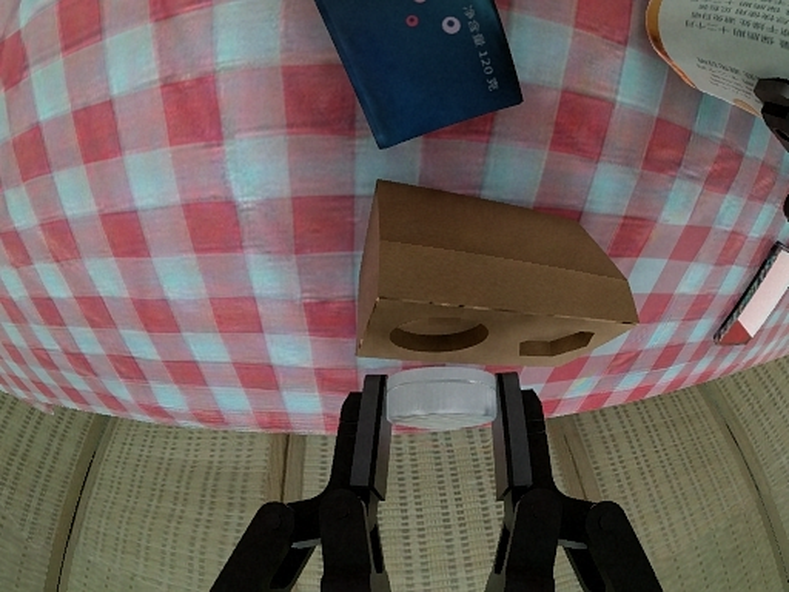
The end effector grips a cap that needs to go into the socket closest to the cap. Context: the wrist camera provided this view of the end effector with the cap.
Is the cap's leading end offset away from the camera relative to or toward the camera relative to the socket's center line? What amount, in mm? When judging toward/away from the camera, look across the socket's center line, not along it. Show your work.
Leading end at [441, 382], socket at [439, 337]
Gap along the axis ≈ 20.9 mm
Pushed straight in, it lands at [439, 323]
Its miss has a component of 13.7 px toward the camera
Scale that way ≈ 0.98 px/mm
Offset = 13.7 / 0.98 = 14.0 mm
Final answer: toward, 14.0 mm

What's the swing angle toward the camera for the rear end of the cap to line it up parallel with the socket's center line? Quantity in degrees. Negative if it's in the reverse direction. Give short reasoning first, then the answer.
If it were straight, the cap would be seen about 77° from end-on
It's seen about 75° from end-on
Its rear end leans 77 - 75 = 2° toward the camera, so its leading end points away from the camera
Final answer: -2

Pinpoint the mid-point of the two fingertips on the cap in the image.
[441, 402]

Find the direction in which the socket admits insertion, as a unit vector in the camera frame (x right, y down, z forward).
[0.01, -0.89, 0.45]

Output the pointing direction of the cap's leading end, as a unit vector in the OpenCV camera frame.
[0.04, -0.88, 0.48]

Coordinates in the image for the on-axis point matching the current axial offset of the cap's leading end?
[440, 390]
